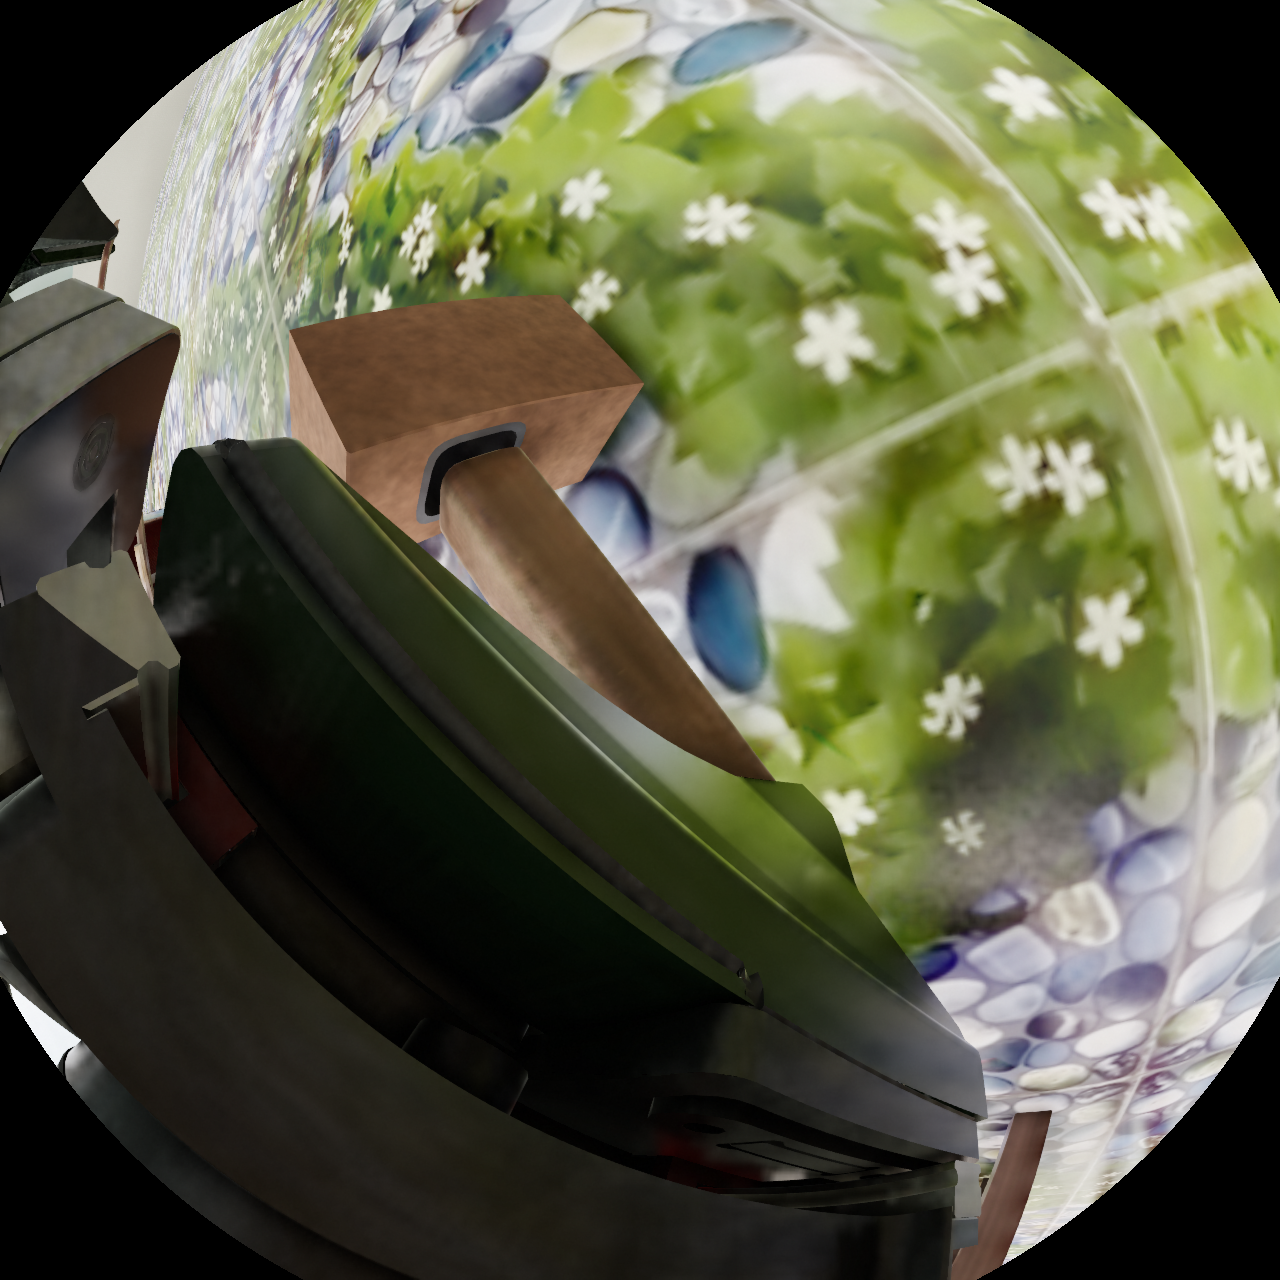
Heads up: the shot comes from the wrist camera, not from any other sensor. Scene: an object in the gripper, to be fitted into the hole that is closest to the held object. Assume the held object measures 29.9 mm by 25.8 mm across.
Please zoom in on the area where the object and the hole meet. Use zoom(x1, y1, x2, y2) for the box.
zoom(340, 420, 750, 830)
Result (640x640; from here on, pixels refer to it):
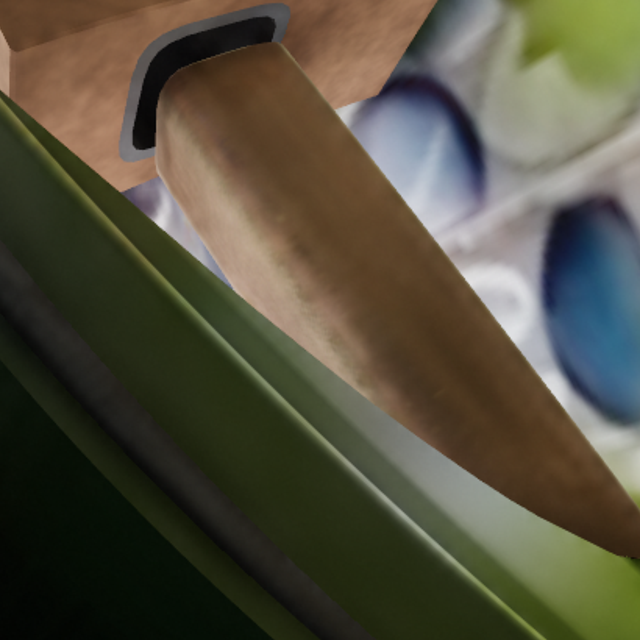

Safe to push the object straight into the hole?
No. Tilt the object's tail end 7 deg away from the camera, pivoting on its leading end. Turn it 5 deg clockwise, as seen from its tail end. Move the object 4.2 mm towards the camera. Then slide it straight in.

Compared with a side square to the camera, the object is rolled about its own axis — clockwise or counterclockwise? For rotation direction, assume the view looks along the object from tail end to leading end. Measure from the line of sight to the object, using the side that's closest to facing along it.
clockwise
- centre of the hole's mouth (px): (201, 84)
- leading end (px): (211, 101)
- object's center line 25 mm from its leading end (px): (278, 198)
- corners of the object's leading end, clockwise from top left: (157, 68), (276, 31), (256, 128), (154, 168)
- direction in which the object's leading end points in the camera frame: [-0.59, -0.79, 0.17]
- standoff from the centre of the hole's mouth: 1.8 mm
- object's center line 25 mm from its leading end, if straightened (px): (282, 204)
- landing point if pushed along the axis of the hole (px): (206, 94)
